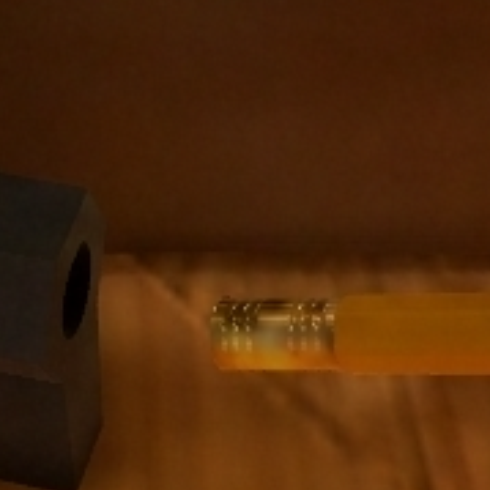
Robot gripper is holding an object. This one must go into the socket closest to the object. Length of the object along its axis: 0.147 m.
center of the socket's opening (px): [77, 290]
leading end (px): [223, 333]
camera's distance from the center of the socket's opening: 17.4 cm
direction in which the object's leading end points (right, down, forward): [-0.89, 0.00, 0.45]
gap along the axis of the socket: 17.0 mm
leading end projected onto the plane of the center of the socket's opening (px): [66, 303]

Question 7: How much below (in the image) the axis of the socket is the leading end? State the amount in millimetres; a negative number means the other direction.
1.6

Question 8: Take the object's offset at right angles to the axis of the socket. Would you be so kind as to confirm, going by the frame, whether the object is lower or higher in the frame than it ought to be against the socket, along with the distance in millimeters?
Lower, 1.6 mm

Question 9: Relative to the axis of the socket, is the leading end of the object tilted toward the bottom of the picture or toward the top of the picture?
down

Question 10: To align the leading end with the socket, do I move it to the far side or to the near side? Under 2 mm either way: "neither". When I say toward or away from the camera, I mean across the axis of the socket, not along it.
far side

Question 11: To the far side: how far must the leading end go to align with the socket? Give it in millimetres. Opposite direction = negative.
3.7

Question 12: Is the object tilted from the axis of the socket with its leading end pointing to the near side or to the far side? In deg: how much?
16° to the far side

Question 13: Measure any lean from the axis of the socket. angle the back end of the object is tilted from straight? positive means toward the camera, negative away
+16°
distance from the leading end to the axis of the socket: 4.0 mm
